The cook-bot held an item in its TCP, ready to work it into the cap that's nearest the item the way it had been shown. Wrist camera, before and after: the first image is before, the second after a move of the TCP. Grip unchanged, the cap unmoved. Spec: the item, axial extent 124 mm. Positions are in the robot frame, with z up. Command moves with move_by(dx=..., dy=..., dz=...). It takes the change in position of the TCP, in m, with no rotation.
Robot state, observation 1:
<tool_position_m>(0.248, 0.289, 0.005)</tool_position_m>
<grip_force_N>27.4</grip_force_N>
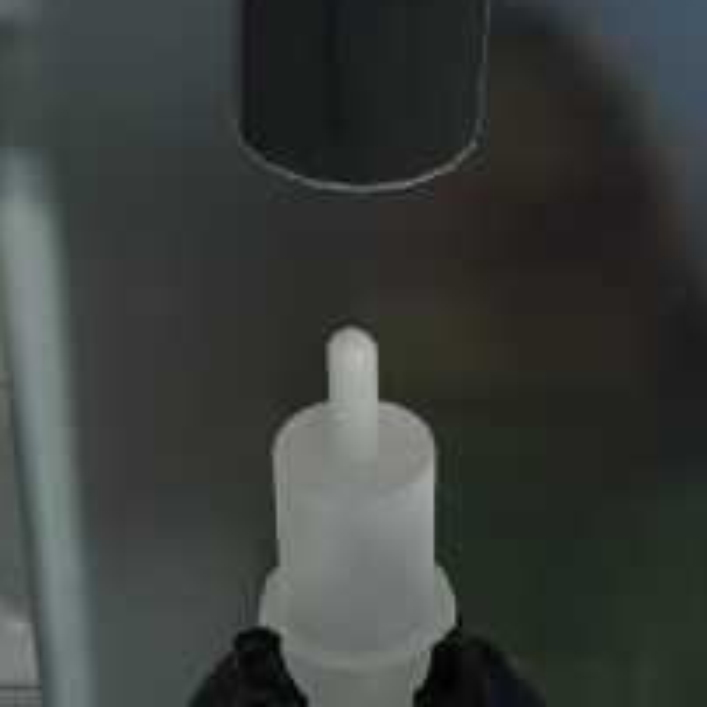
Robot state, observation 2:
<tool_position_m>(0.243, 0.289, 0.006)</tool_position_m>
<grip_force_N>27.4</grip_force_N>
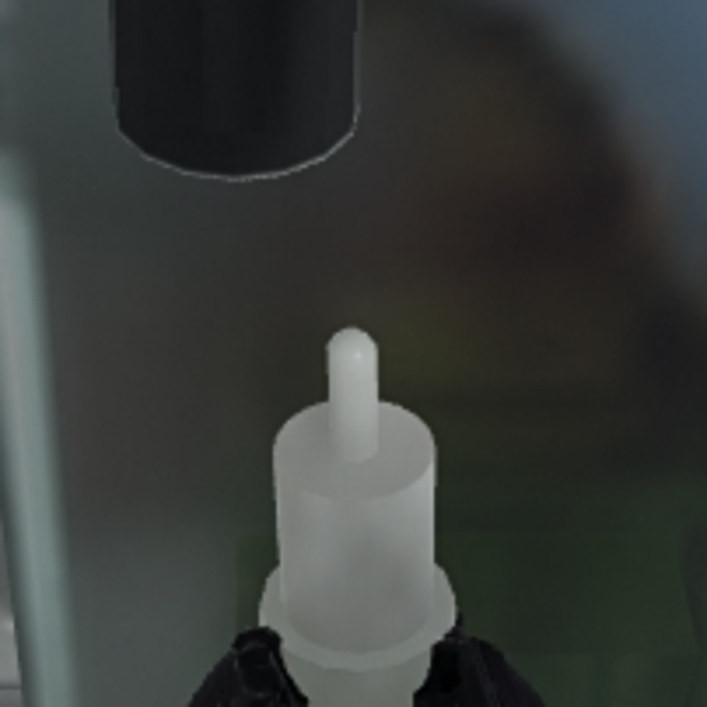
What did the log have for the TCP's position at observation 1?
(0.248, 0.289, 0.005)
